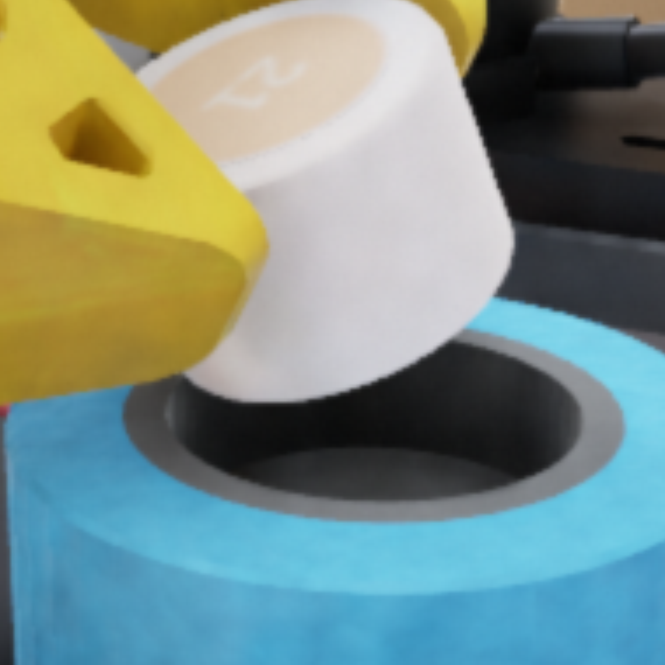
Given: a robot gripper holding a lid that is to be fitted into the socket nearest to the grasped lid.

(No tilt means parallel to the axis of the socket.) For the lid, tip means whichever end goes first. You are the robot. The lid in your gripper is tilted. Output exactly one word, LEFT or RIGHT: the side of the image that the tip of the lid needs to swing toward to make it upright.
LEFT
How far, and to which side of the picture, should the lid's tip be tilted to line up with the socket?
20° to the left
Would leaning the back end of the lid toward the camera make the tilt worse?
Yes
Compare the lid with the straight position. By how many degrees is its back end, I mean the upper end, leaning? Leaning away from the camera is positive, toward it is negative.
-15°
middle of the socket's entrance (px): (376, 408)
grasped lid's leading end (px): (341, 286)
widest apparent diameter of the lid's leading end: 360 px
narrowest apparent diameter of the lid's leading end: 191 px
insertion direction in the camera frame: [-0.05, 0.93, 0.36]
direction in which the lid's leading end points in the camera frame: [0.29, 0.77, 0.57]
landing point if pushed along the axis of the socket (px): (339, 410)
